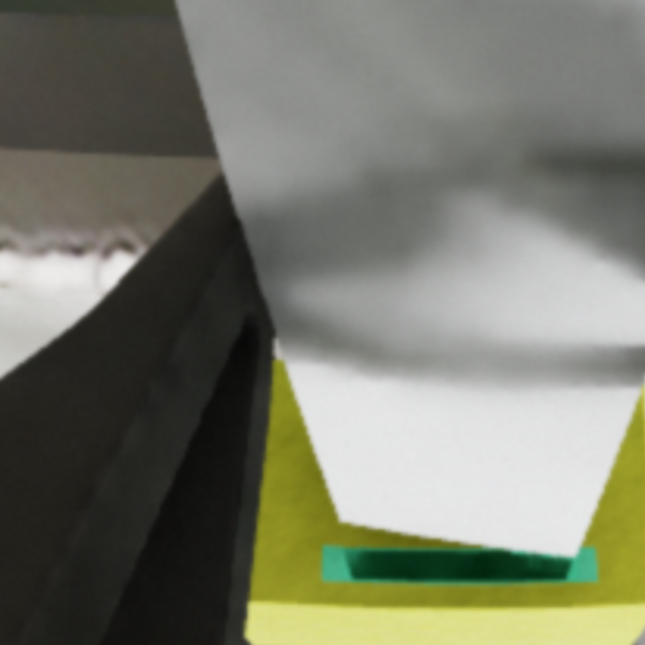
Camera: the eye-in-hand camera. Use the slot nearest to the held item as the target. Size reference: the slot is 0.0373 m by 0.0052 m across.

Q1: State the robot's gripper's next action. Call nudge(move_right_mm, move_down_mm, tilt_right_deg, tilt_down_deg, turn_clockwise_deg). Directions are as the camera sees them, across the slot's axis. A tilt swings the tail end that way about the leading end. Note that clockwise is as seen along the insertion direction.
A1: nudge(0.1, 3.9, 0, -1, -9)
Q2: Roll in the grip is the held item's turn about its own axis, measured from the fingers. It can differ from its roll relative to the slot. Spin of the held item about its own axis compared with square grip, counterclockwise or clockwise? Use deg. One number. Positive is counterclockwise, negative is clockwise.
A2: -9.3
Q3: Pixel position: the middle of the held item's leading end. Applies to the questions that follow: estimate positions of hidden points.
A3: (459, 529)
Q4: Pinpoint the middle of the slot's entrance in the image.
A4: (459, 566)
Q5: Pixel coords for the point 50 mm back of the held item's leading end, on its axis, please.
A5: (458, 428)
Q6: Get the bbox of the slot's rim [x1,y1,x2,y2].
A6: [340, 548, 578, 579]
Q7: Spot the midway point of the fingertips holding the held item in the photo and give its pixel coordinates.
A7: (460, 192)
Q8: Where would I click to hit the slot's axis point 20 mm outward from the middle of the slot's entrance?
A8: (458, 535)
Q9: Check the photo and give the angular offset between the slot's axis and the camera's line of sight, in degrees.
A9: 13.6°
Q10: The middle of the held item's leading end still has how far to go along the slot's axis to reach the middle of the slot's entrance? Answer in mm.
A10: Hard to tell from nearly end-on: probably 0 to 21 mm. A side view would help.
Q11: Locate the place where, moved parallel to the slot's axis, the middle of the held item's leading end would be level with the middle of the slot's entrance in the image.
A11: (459, 544)
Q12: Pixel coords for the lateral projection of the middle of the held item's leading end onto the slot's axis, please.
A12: (459, 552)
